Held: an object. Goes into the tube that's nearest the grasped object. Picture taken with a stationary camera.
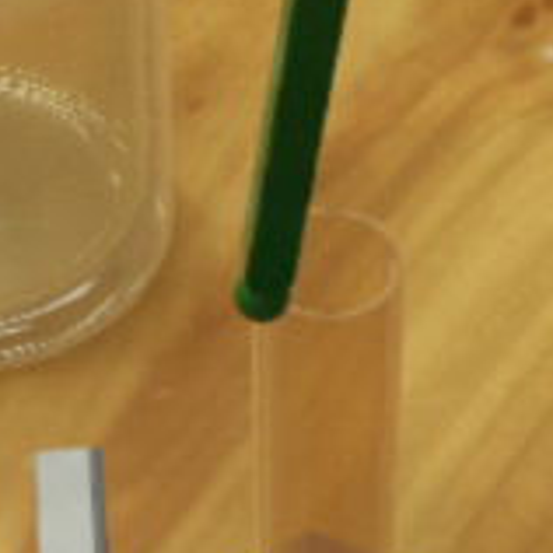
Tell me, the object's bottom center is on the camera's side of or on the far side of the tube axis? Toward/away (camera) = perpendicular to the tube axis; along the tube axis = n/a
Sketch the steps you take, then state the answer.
Bottom at (258, 311), tube at (329, 263)
Gap along the axis ≈ 2.1 mm
Pushed straight in, it lands at (258, 328)
Its miss has a component of 66.1 px towards the camera
Scale that way ≈ 9.26 px/mm
Offset = 66.1 / 9.26 = 7.1 mm
Final answer: camera's side

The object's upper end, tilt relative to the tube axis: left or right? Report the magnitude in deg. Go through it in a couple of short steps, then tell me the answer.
Bottom at (258, 311)
30 mm back along its center line: (303, 63)
If it were straight, that would be at (258, 41)
The difference has a component of 46.2 px right
At about 13.63 px/mm, that's 46.2 / 13.63 = 3.4 mm
Its upper end leans asin(3.4 / 30) = 7° that way, so its bottom points left
Final answer: right, 7 degrees

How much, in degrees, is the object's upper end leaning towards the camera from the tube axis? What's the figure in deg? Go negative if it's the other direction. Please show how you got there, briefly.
If it were straight, the object would be seen about 41° from end-on
It's seen about 38° from end-on
Its upper end leans 41 - 38 = 3° towards the camera, so its bottom points away from the camera
Final answer: 3
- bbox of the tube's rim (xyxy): [263, 215, 394, 312]
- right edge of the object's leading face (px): (285, 313)
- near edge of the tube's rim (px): (329, 312)
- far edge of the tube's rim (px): (328, 215)
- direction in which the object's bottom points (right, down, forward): [-0.11, 0.64, 0.76]
